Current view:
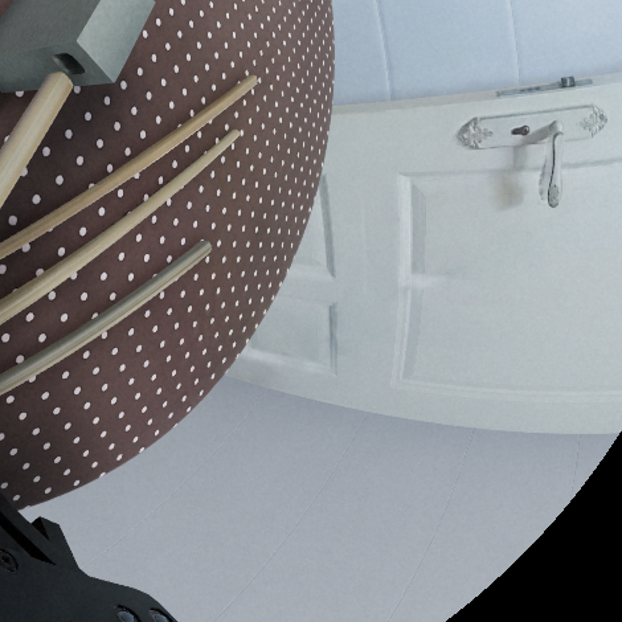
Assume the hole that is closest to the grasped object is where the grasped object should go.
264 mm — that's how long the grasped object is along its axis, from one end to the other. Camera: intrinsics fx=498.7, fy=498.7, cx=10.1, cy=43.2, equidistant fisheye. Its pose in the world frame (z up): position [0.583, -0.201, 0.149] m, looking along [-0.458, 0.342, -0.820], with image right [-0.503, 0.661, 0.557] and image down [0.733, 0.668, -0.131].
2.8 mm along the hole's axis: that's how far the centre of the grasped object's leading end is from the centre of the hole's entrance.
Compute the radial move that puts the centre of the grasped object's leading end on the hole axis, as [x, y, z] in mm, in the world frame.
[0.0, -2.0, 2.5]

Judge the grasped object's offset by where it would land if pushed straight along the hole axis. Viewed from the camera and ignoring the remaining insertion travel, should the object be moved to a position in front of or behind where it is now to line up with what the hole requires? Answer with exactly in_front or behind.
in_front

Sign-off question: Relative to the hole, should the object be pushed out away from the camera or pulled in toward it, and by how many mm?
In toward the camera, 3 mm

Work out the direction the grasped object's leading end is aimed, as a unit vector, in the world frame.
[-0.99, 0.06, -0.10]

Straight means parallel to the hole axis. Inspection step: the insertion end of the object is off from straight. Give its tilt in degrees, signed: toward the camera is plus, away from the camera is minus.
-7°

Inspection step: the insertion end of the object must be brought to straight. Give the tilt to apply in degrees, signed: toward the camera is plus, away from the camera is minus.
7°

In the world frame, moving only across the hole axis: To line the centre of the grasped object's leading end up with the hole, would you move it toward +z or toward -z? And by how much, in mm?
2 mm +z

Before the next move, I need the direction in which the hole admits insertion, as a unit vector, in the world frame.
[-1.00, 0.00, 0.00]

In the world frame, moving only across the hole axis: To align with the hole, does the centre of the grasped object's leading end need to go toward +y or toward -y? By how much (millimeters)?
2 mm -y
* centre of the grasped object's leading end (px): [62, 77]
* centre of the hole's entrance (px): [68, 64]
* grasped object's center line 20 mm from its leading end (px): [27, 134]
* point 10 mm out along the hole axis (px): [51, 93]
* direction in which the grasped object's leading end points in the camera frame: [0.49, -0.67, 0.56]
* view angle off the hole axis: 61 deg
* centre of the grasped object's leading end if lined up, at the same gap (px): [63, 72]
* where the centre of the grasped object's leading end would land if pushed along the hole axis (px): [67, 69]
